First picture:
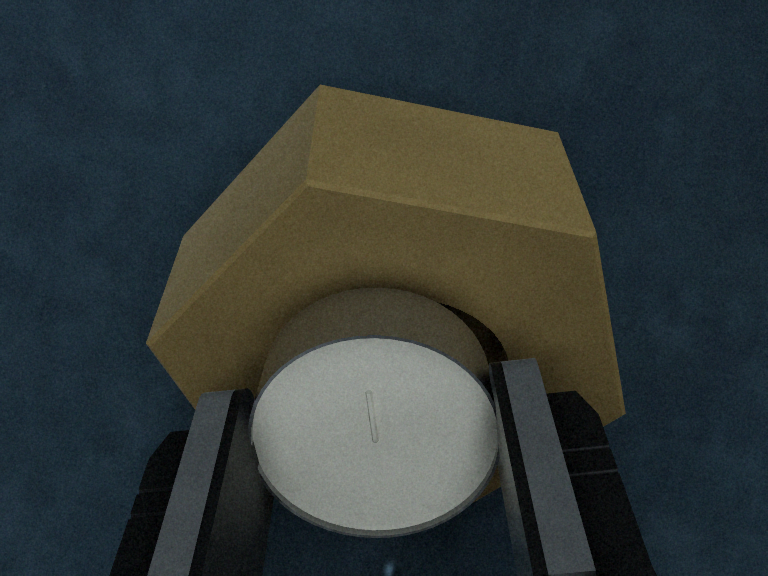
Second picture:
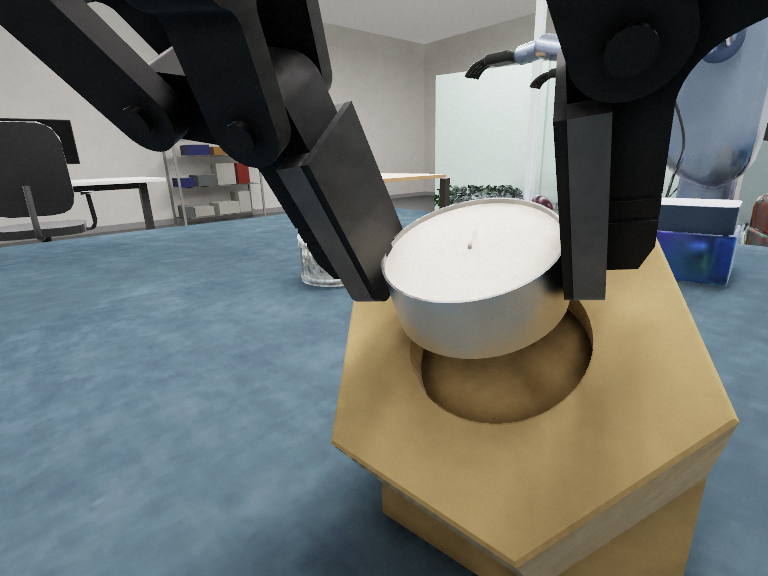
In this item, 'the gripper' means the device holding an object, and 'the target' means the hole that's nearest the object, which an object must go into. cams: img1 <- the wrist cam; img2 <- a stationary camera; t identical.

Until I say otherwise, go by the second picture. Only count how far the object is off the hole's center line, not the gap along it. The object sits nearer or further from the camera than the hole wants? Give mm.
Further, 7.0 mm.
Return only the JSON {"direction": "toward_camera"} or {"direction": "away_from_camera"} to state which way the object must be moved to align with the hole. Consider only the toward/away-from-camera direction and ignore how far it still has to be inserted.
{"direction": "toward_camera"}
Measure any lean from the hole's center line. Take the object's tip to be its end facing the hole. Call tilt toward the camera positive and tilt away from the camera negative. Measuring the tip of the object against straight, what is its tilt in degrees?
+12°
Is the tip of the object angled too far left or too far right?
Too far left
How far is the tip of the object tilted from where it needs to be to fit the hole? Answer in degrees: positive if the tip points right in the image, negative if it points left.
-6°
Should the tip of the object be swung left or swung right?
It should be swung right.
